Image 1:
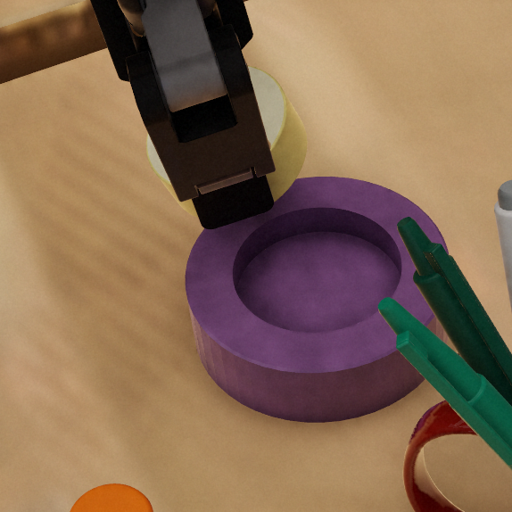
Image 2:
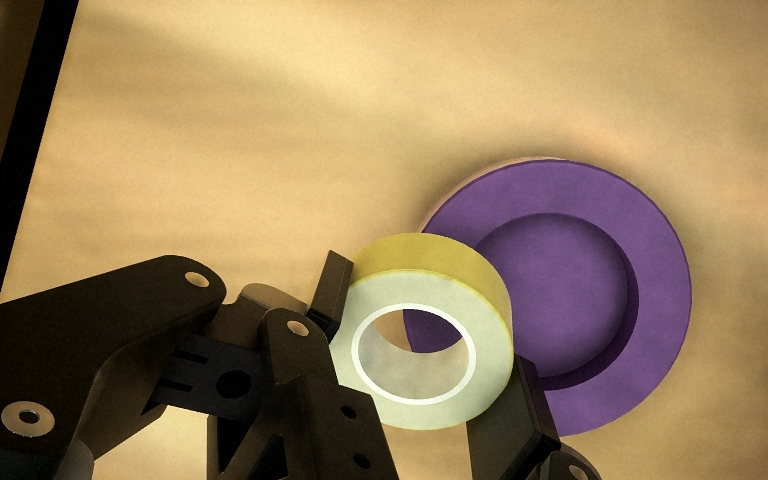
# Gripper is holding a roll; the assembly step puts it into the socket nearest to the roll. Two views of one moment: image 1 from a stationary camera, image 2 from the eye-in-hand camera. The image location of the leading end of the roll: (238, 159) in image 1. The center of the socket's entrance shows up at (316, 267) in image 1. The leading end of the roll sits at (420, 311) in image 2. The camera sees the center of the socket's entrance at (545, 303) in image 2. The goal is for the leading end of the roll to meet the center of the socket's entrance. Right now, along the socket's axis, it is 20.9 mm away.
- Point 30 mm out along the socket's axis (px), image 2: (567, 335)
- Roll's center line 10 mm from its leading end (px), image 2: (416, 335)
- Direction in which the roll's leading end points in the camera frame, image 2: [0.14, -0.46, 0.88]
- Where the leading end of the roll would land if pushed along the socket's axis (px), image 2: (420, 292)
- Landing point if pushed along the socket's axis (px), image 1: (245, 208)
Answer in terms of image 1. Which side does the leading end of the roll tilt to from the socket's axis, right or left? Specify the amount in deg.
17.4 degrees right
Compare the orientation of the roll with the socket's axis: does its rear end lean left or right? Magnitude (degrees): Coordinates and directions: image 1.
17.4 degrees left
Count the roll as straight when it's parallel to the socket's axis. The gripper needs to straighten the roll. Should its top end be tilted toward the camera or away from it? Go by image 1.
away
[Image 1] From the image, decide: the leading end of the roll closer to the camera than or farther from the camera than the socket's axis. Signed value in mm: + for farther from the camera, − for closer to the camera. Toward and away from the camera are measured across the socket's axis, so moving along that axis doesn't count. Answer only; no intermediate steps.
28.7
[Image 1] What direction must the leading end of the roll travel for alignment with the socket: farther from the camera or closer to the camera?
Closer
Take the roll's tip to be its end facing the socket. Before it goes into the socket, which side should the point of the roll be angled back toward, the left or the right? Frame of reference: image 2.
It should be angled back toward the left.
